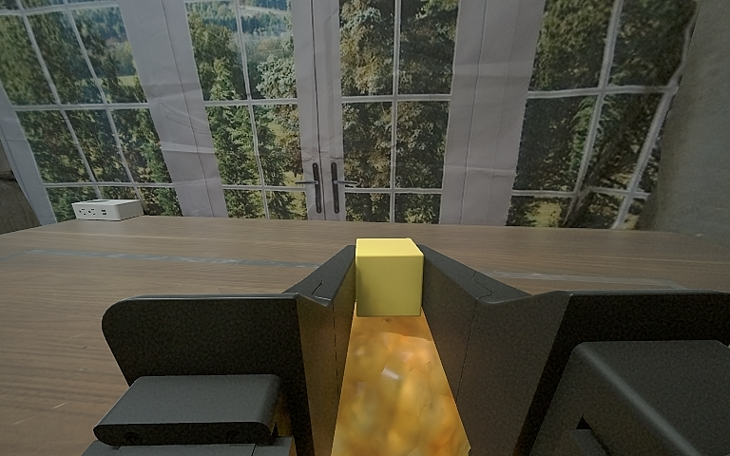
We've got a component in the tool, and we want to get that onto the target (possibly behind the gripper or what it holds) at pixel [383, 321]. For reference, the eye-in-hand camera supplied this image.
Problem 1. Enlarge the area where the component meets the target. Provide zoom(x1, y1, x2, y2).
zoom(320, 220, 440, 340)
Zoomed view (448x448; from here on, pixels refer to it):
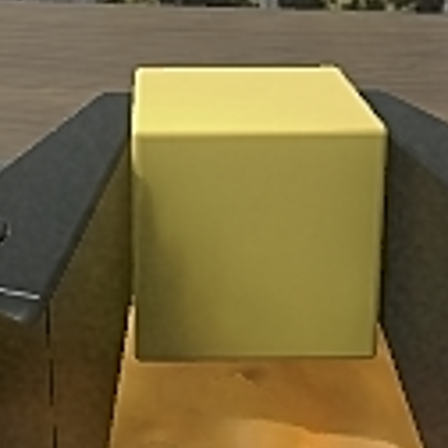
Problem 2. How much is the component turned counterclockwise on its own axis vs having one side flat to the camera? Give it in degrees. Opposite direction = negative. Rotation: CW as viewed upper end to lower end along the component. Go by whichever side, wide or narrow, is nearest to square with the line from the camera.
6
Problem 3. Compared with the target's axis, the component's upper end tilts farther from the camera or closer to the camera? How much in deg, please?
5° farther
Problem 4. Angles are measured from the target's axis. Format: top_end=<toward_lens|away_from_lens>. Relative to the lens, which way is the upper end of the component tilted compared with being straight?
top_end=away_from_lens
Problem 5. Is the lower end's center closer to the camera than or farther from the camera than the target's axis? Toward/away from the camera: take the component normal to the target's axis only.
Farther
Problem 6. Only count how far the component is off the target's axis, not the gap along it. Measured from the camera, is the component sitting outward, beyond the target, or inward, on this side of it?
Outward
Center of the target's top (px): (237, 377)
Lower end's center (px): (244, 303)
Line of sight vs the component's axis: 62°
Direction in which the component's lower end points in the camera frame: [0.00, 0.98, 0.20]
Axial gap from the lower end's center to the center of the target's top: 0.006 m
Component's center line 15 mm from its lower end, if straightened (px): (246, 183)
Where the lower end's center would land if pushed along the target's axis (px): (243, 345)
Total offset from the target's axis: 0.006 m
